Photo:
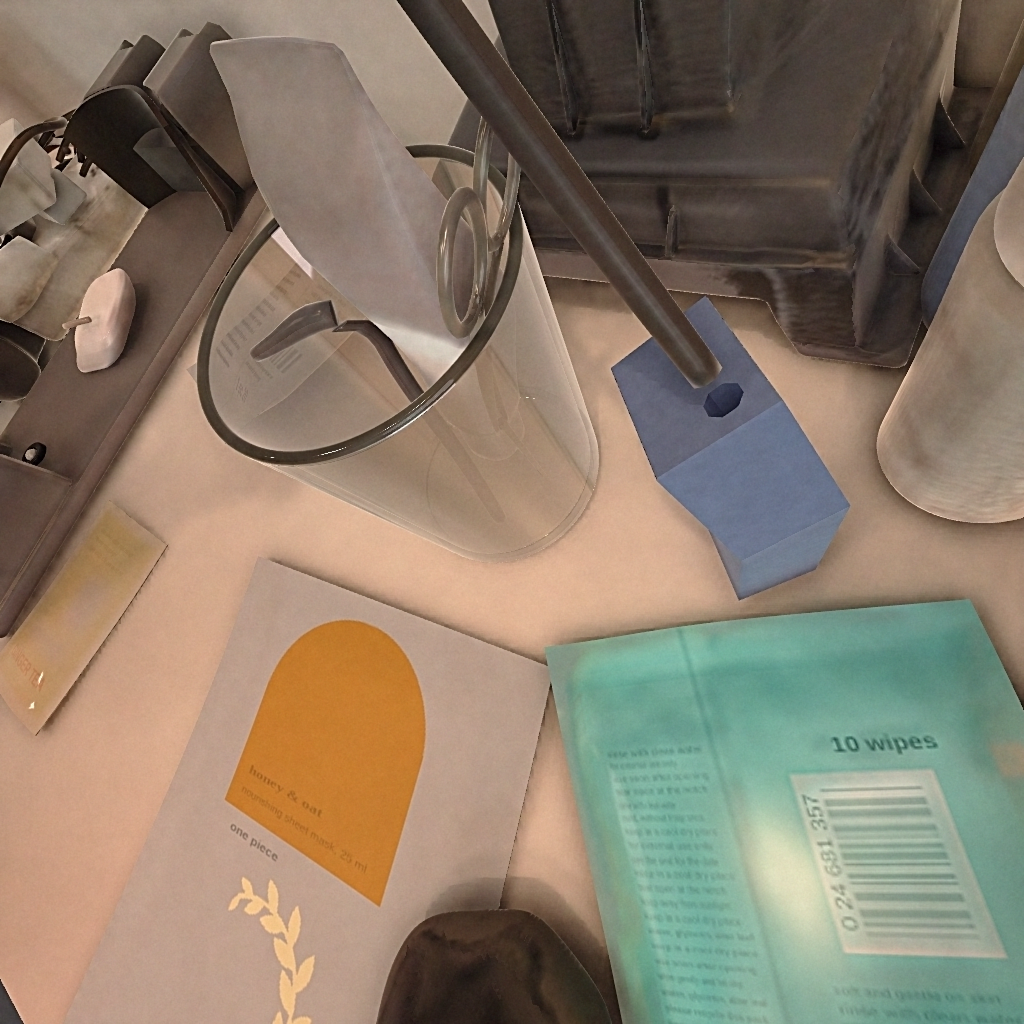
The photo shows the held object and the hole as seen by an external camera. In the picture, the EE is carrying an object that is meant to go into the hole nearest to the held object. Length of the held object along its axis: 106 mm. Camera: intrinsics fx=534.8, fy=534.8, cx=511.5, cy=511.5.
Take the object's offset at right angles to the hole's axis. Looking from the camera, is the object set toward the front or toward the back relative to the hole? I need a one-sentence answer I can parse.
It is set toward the front.
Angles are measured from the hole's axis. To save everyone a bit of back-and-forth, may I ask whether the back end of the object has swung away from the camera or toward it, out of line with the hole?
Away
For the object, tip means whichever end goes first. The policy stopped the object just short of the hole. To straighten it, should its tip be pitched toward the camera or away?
Its tip should be pitched away from the camera.
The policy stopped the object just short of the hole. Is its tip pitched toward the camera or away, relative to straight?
Its tip is pitched toward the camera.
